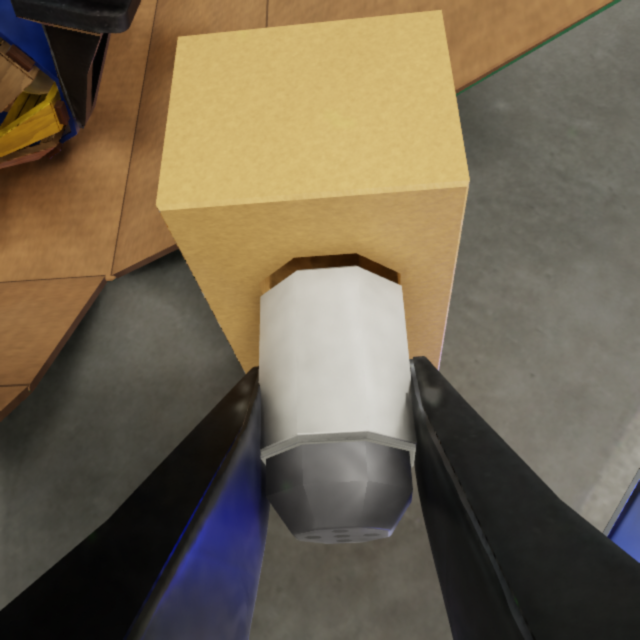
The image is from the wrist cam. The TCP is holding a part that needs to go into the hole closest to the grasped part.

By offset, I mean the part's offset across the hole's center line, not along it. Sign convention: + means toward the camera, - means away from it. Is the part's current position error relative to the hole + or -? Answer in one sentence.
The error is +.
